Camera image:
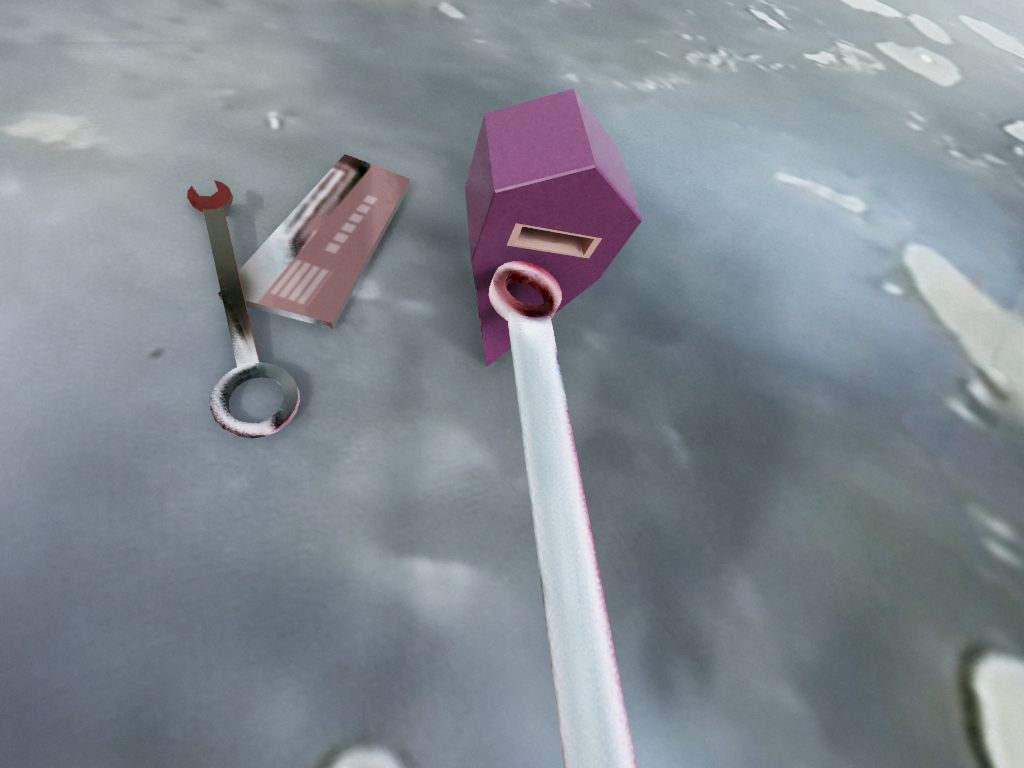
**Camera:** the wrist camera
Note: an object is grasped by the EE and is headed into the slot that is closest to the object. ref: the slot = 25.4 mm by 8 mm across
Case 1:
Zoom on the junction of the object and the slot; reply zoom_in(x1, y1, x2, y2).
zoom_in(310, 210, 650, 550)
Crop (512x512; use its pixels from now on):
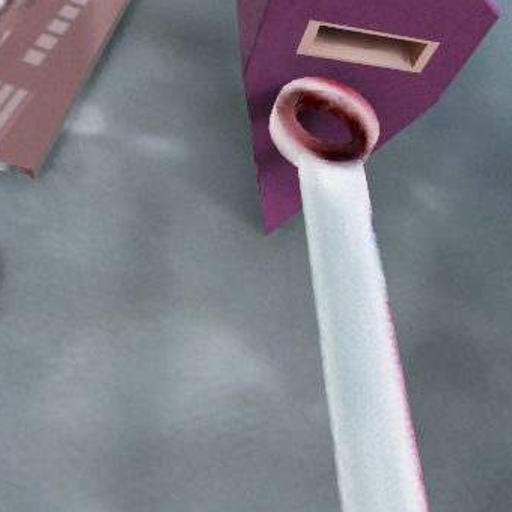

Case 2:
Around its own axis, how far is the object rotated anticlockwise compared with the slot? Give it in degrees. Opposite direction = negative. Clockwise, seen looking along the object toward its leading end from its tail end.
1

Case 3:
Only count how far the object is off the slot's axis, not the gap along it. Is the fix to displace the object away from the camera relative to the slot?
No

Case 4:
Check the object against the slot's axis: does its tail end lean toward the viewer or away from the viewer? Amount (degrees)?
5° toward

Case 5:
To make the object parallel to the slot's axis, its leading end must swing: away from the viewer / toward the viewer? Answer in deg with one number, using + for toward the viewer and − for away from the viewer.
5

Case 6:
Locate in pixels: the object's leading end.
(317, 87)

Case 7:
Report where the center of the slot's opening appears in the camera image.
(368, 48)

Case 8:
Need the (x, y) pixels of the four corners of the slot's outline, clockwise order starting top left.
(320, 24), (428, 43), (411, 69), (308, 52)

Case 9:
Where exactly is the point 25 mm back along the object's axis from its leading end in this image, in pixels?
(332, 173)

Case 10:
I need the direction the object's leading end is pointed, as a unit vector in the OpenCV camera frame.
[-0.11, -0.85, 0.51]

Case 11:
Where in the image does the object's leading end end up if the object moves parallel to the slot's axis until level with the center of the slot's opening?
(316, 78)

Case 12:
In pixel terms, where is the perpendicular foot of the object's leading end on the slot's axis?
(370, 57)
